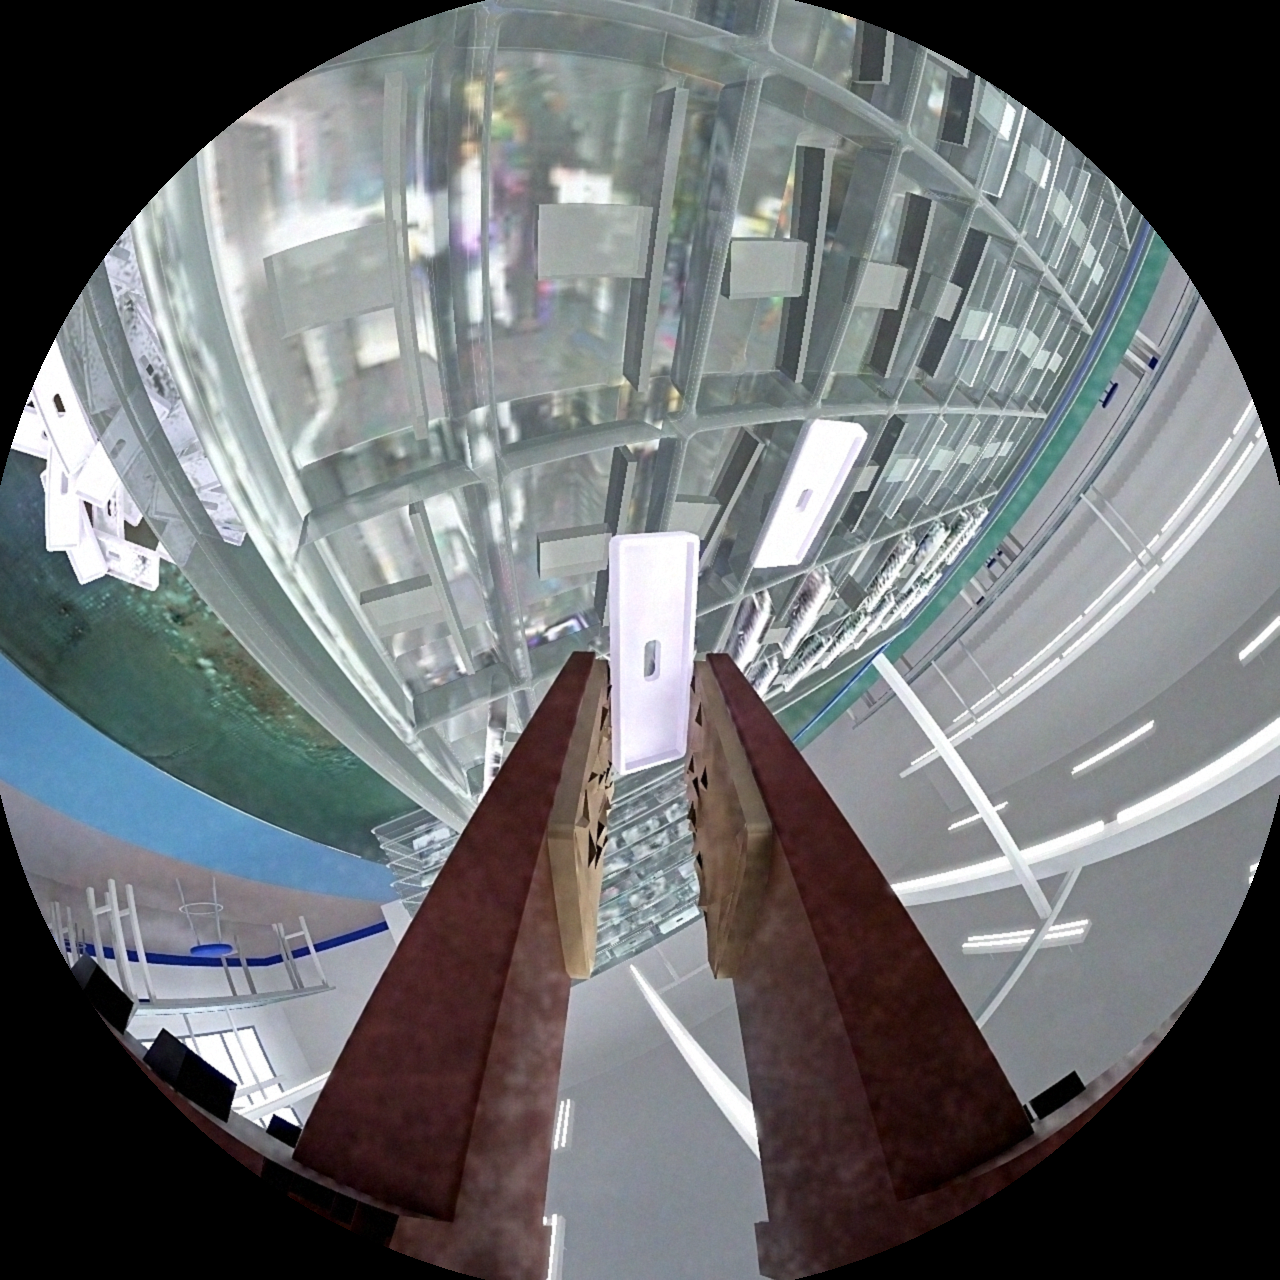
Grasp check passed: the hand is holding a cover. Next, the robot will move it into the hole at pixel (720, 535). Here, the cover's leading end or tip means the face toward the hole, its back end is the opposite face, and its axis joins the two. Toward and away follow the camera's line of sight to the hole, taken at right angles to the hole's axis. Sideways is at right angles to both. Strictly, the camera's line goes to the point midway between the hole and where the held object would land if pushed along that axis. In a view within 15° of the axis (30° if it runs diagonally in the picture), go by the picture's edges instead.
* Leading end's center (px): [647, 656]
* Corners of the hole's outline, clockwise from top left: [691, 434], [807, 420], [736, 596], [648, 632]
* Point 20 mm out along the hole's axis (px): [800, 628]
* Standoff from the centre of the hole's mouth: 10.8 mm
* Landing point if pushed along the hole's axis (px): [612, 603]
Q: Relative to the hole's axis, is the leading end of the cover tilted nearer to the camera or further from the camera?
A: Further
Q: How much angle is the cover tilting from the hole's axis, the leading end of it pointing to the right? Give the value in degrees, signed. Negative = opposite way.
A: -14.7
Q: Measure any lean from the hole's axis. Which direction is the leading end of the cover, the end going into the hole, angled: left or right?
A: left
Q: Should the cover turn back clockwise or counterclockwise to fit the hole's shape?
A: counterclockwise
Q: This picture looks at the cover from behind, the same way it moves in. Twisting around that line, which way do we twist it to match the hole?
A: Counterclockwise.
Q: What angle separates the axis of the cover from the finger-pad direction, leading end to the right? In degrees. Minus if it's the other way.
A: -26.2
